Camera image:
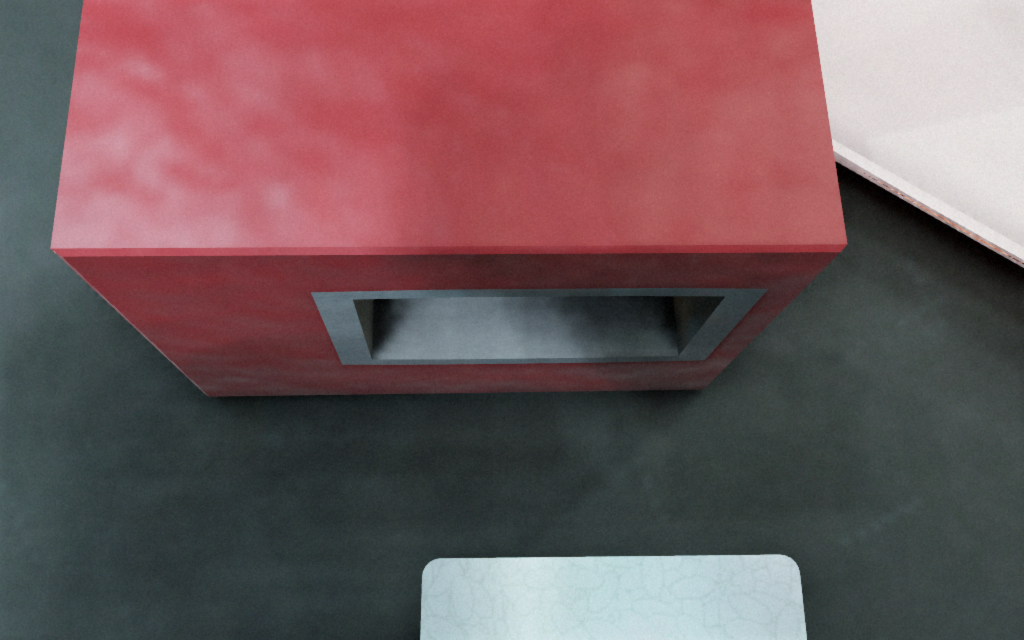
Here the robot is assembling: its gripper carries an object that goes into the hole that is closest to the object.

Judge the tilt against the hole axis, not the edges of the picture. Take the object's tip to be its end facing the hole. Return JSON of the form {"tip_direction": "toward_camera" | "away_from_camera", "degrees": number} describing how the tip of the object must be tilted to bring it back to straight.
{"tip_direction": "toward_camera", "degrees": 2}

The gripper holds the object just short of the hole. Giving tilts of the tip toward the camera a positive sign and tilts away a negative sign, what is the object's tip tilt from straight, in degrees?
-2°

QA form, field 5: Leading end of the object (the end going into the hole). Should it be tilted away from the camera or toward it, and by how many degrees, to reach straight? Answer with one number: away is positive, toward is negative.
-2°

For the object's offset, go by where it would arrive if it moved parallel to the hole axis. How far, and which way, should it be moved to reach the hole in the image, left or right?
6.9 mm left

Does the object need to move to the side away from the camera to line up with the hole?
No

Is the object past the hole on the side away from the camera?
Yes

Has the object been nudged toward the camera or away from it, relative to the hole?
Away from it
